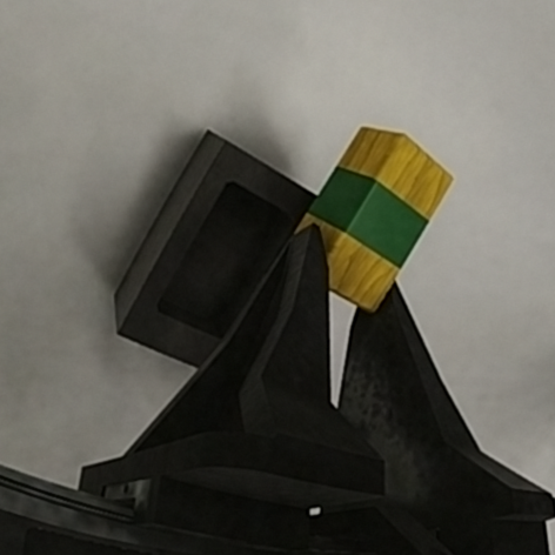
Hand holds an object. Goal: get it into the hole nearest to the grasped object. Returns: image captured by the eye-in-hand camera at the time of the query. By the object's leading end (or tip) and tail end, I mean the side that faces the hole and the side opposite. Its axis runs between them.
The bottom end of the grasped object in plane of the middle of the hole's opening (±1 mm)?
No
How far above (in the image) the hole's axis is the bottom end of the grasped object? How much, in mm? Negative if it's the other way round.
16.5
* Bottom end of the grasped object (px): [348, 208]
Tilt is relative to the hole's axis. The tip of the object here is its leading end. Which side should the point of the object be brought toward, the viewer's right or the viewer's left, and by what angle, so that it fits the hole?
The viewer's right, 5.5°
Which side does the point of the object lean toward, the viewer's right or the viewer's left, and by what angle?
The viewer's left, 5.5°
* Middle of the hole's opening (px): [225, 264]
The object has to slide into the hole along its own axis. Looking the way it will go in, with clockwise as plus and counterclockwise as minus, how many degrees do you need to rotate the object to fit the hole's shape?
-3.0°
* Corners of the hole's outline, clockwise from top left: [228, 178], [297, 218], [224, 341], [153, 310]
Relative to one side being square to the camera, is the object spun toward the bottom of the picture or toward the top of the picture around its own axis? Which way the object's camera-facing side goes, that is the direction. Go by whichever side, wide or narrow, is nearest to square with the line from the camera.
Up
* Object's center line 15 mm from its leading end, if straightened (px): [371, 221]
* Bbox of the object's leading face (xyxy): [277, 122, 412, 289]
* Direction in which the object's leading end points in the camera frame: [-0.50, -0.18, 0.85]
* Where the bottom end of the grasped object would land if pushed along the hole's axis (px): [333, 200]
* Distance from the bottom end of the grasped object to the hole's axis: 39.9 mm
